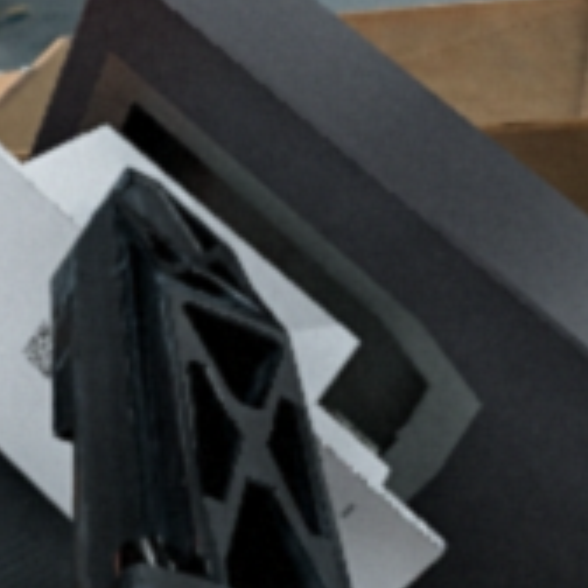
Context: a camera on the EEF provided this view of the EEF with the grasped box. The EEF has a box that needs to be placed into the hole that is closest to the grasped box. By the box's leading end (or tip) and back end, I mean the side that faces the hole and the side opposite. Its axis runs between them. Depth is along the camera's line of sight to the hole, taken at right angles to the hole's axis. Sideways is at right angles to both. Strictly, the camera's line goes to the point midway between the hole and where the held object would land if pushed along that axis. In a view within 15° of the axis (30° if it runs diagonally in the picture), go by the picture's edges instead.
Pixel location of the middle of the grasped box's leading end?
(195, 341)
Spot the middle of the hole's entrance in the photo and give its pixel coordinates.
(234, 310)
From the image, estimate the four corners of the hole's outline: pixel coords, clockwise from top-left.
(133, 100), (453, 383), (329, 509), (65, 253)
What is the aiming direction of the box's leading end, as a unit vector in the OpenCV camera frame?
[0.46, -0.25, 0.86]
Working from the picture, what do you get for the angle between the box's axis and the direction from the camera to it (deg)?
35.3°
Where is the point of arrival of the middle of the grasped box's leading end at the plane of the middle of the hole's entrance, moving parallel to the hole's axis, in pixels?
(235, 306)
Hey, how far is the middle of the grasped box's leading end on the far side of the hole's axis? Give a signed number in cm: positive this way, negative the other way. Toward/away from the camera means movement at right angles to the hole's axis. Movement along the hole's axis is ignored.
-0.07
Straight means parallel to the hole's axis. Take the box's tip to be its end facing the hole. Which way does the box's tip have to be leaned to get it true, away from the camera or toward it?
Toward
